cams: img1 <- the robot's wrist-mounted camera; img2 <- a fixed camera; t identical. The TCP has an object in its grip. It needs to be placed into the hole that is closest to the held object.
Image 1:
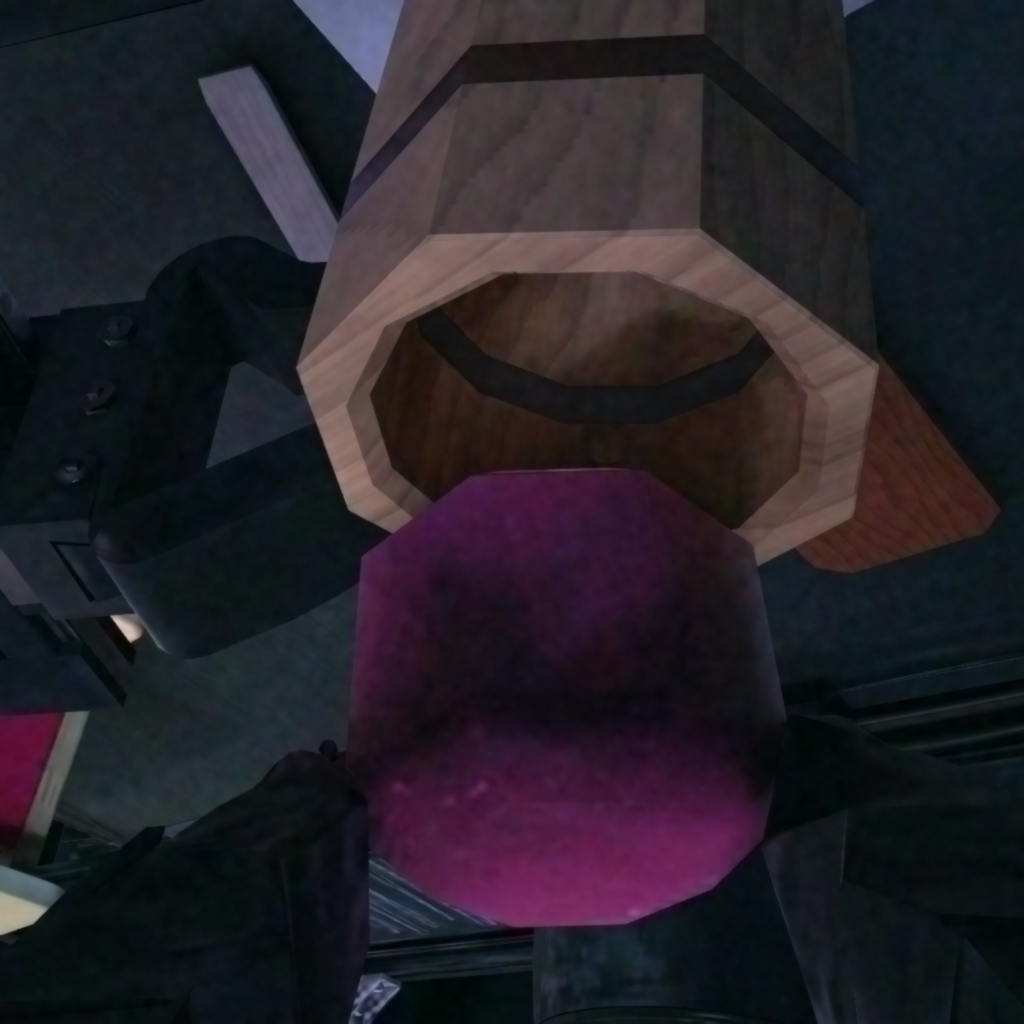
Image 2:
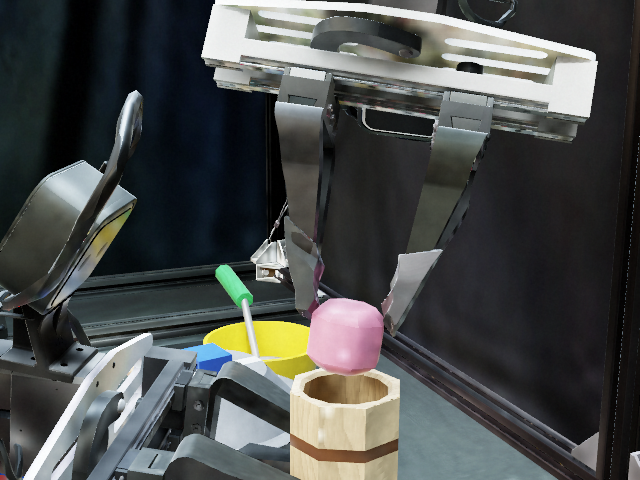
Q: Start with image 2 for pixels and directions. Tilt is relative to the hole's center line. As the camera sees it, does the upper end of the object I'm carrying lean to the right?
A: Yes
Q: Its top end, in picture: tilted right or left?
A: right
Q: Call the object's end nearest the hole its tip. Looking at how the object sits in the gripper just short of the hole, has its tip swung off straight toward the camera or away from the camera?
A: Its tip has swung 3° toward the camera.
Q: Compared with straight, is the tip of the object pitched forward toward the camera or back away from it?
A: The tip is pitched forward toward the camera.
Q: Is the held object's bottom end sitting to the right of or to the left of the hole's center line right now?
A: left
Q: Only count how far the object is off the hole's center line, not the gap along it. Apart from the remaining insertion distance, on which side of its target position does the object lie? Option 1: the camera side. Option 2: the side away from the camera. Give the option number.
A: 1
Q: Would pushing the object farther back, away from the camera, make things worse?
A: No
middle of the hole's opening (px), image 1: (585, 444)
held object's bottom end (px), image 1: (554, 550)
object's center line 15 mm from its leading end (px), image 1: (563, 726)
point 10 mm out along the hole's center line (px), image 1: (575, 550)
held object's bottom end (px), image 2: (341, 367)
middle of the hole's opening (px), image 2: (346, 385)
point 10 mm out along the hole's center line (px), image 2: (346, 361)
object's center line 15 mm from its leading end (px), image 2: (347, 330)
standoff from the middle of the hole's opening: 8 mm
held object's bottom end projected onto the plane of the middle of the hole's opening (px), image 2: (341, 387)
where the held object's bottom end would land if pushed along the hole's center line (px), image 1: (563, 462)
